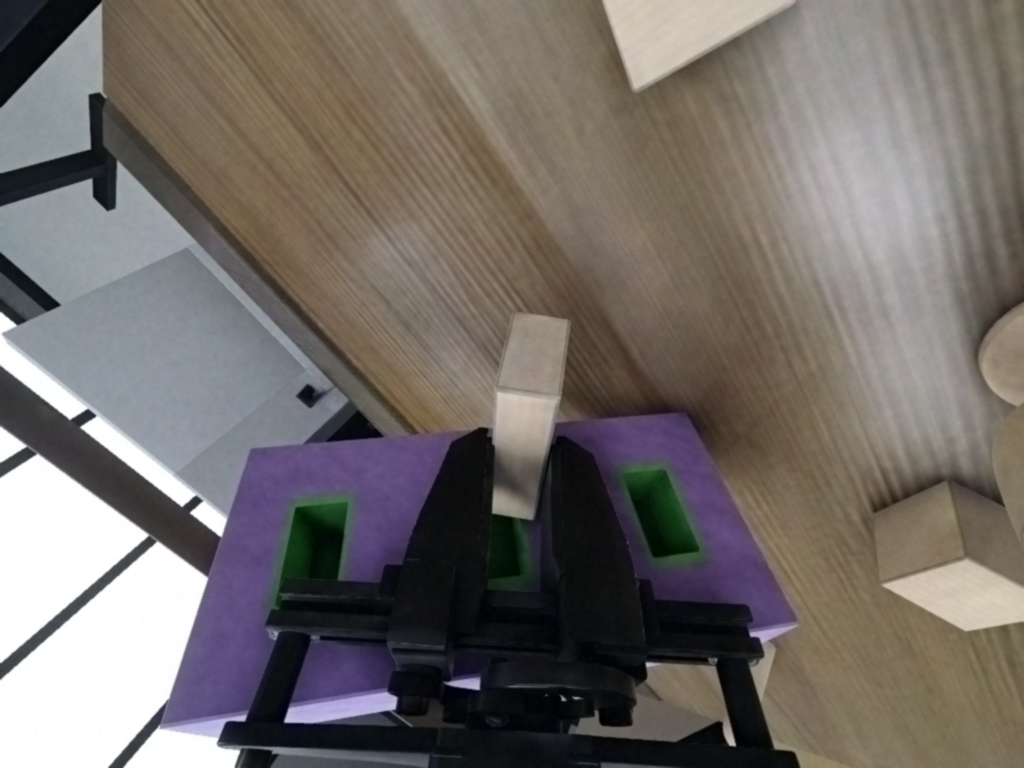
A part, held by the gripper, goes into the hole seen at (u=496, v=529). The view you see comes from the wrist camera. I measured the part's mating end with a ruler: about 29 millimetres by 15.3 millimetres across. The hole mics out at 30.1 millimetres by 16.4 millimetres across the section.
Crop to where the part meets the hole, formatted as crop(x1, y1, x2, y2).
crop(290, 240, 710, 660)
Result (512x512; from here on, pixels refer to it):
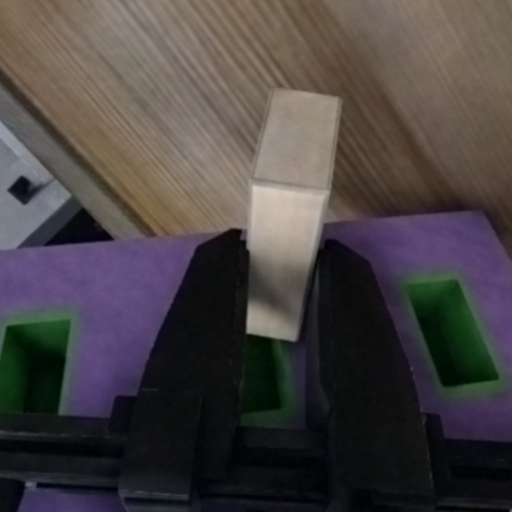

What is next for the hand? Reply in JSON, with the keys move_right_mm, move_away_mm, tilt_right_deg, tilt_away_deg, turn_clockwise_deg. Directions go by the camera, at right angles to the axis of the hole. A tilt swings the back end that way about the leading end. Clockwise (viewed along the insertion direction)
{"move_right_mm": -5.8, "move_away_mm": -18.4, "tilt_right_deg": 0, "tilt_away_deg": 0, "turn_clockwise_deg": -17}

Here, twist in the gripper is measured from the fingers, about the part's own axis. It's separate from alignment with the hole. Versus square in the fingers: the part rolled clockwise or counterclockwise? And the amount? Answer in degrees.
clockwise, 6.9°
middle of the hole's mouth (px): (251, 352)
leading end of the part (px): (278, 291)
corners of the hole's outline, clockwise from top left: (215, 304), (273, 298), (291, 407), (224, 416)
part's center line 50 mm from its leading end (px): (294, 171)
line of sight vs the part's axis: 30.6°
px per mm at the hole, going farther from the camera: 3.7
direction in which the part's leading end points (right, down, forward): [-0.06, 0.68, 0.73]

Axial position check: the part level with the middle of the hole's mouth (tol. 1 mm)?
yes
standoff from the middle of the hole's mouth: 0.4 mm
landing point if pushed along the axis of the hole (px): (278, 292)
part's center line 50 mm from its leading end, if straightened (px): (292, 171)
